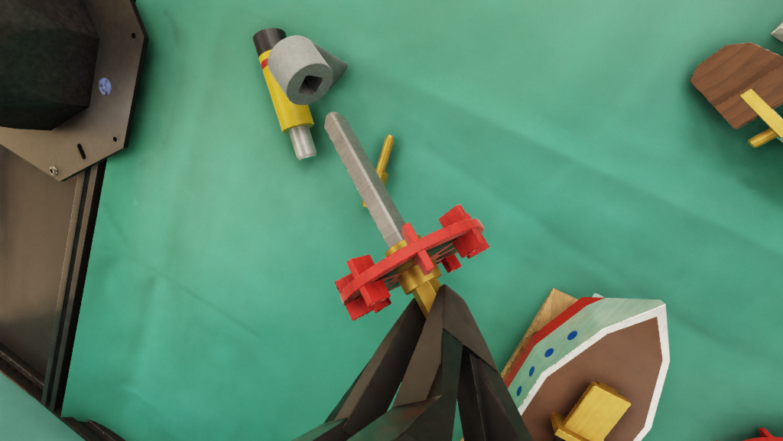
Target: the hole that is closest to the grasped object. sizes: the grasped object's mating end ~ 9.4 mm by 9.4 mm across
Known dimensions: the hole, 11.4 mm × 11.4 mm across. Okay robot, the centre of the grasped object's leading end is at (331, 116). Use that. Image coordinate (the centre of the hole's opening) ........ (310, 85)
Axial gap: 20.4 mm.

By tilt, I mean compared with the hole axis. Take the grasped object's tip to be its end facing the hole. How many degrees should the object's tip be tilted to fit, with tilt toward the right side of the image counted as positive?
-5°
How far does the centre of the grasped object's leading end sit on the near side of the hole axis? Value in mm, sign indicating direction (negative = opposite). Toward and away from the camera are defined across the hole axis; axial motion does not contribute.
-1.8
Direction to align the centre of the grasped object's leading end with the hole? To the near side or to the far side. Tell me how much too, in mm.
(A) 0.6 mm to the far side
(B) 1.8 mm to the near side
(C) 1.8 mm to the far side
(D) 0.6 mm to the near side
B
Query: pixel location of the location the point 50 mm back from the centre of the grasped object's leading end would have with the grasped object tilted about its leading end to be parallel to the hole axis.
(384, 192)
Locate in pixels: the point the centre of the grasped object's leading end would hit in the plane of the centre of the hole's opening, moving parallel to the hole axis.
(311, 87)
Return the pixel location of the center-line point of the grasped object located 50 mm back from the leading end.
(375, 195)
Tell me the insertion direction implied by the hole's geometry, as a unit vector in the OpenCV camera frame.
[-0.55, -0.80, 0.22]
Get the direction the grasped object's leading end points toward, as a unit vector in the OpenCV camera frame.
[-0.46, -0.84, 0.29]
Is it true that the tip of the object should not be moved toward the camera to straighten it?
No
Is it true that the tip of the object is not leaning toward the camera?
Yes
